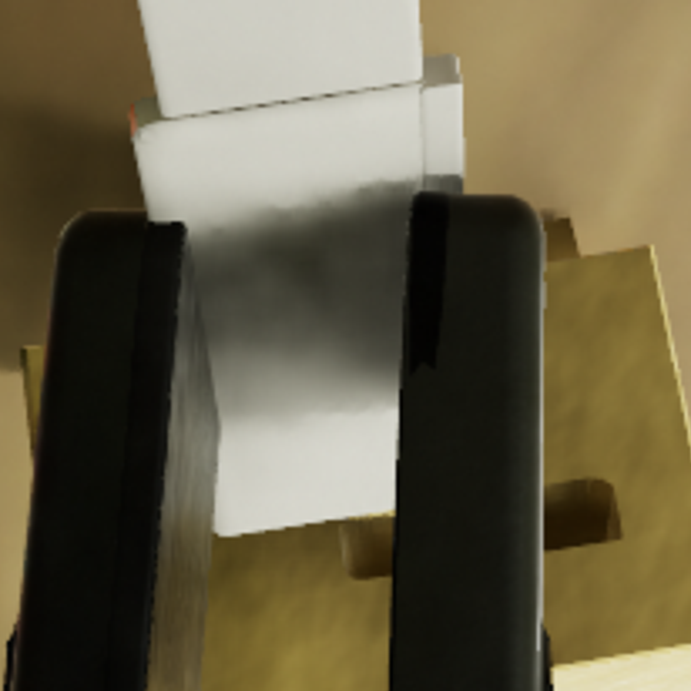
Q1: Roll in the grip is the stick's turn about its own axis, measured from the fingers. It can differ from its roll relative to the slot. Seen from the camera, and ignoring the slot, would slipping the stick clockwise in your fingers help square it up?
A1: Yes
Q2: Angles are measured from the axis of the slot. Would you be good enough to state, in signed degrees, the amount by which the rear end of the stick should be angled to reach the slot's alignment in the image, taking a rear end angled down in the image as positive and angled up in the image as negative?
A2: +11°
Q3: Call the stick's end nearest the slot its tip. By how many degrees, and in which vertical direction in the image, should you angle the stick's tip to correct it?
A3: 11° up
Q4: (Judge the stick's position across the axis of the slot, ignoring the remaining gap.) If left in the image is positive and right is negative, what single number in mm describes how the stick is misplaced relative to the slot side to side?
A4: +8 mm
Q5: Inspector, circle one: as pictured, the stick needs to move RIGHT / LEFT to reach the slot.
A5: Right
